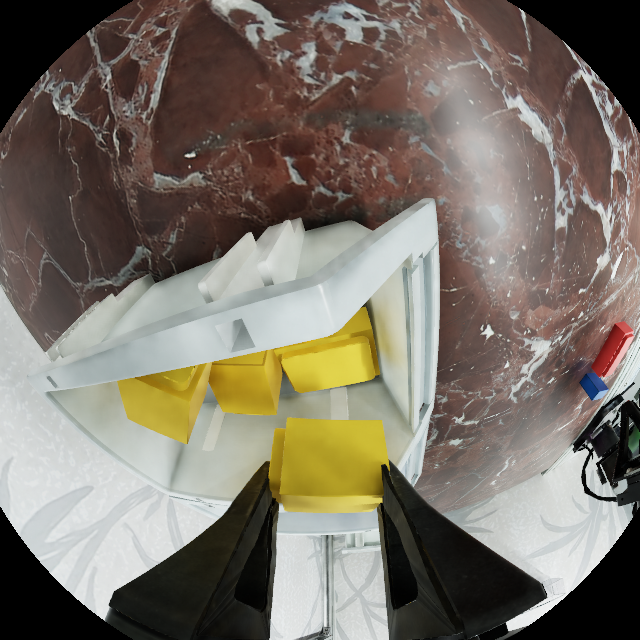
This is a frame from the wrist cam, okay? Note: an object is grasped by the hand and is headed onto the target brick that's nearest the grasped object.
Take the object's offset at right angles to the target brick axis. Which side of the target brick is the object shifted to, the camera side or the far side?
The far side, 13.0 mm.
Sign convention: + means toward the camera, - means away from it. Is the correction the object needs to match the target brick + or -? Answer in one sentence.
The correction is +.
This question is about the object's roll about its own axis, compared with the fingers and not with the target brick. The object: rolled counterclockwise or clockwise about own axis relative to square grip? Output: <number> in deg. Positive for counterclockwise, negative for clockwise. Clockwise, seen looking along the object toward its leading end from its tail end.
-6
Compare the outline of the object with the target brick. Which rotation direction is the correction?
Counterclockwise
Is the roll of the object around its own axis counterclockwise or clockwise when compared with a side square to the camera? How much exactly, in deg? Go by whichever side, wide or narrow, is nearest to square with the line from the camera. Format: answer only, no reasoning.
clockwise, 6 degrees
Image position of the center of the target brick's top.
(329, 370)
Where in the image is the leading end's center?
(331, 437)
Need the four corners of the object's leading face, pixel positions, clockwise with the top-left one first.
(286, 416), (382, 419), (366, 451), (289, 449)
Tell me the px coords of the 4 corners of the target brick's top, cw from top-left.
(278, 359), (368, 340), (376, 379), (297, 394)
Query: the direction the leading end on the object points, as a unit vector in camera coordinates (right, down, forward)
[0.01, -0.59, 0.81]
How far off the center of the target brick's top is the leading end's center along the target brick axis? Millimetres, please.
29.6 mm
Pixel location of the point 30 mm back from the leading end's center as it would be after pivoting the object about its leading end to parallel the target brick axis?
(333, 501)
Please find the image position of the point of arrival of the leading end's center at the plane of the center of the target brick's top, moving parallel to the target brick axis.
(329, 387)
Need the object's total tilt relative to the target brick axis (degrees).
1 degree
